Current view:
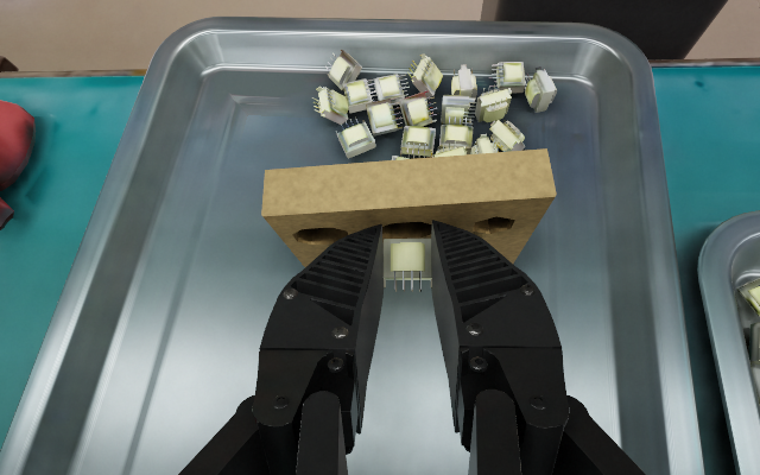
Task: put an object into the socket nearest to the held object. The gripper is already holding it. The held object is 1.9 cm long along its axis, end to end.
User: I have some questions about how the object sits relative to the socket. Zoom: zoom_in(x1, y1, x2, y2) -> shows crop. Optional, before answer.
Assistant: zoom_in(360, 200, 490, 330)
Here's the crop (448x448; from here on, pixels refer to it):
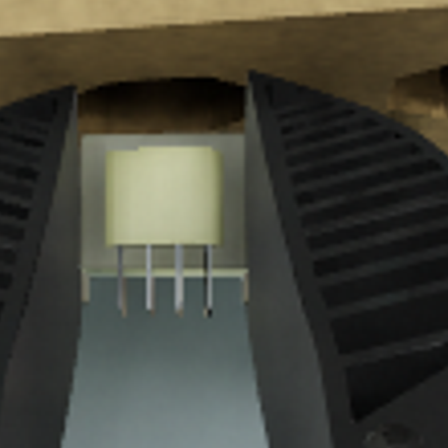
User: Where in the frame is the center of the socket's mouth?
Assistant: (158, 108)
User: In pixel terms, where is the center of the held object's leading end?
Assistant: (164, 139)
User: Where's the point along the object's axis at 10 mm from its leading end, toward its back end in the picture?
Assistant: (164, 231)
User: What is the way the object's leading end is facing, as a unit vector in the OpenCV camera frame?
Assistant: [0.01, -0.98, 0.21]
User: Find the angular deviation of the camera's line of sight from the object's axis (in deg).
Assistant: 78.4
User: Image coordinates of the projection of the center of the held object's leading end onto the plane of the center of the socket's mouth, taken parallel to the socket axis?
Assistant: (162, 109)
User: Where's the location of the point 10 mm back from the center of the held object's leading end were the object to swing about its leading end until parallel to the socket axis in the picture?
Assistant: (169, 227)
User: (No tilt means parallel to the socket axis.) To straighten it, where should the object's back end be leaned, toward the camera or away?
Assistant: It should be leaned toward the camera.
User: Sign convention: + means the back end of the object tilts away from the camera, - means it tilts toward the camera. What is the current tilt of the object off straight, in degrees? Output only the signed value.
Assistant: +9.6
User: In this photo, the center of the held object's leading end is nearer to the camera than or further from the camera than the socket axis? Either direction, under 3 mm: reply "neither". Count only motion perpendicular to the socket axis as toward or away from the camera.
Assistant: neither
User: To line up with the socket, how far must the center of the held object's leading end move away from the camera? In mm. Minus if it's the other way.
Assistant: -0.2
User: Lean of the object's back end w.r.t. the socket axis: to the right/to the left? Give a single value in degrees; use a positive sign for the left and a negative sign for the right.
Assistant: 3.0
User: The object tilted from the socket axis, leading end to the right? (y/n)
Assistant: yes
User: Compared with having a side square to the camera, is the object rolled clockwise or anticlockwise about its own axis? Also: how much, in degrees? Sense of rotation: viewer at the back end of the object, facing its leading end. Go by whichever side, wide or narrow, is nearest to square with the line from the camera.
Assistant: 1.5° anticlockwise
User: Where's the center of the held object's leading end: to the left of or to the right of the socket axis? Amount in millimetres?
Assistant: 0.4 mm right
